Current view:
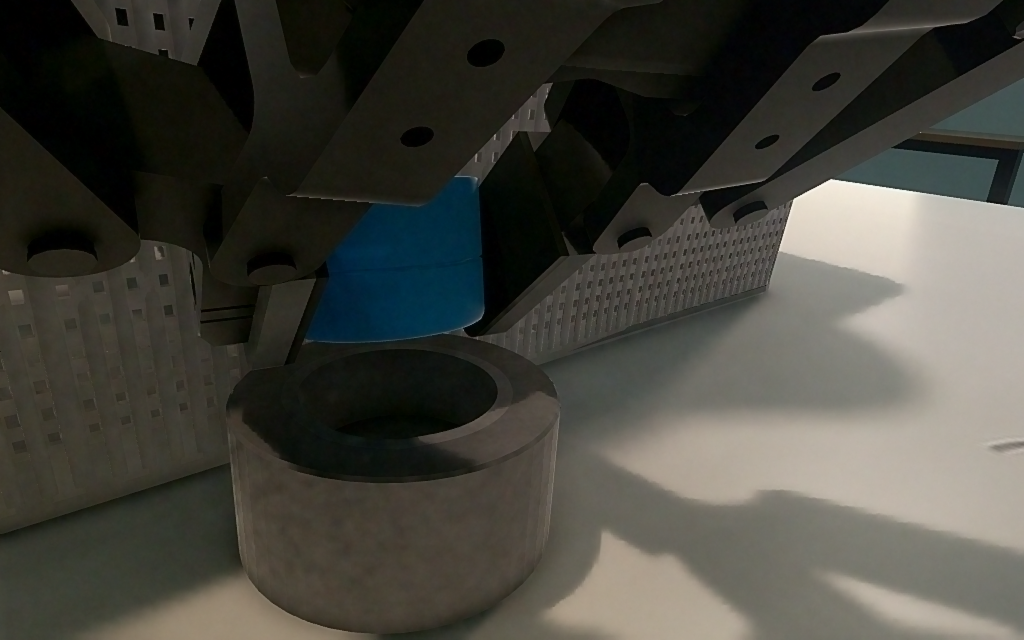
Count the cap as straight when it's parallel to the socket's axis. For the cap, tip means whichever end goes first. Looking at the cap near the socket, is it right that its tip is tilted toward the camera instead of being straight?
Yes
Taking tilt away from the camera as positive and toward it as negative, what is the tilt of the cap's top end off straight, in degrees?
+11°
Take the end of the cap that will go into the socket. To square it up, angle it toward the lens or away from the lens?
Away from the lens
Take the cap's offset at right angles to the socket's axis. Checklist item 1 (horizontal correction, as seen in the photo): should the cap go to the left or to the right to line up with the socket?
Right
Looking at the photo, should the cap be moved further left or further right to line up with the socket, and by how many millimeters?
Further right, 1 mm
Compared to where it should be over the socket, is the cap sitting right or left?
left
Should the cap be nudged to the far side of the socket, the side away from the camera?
No
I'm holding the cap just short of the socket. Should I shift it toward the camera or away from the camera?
I should shift it toward the camera.
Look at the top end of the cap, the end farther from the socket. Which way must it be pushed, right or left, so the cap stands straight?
Right
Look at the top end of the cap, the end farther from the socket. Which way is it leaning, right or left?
Left
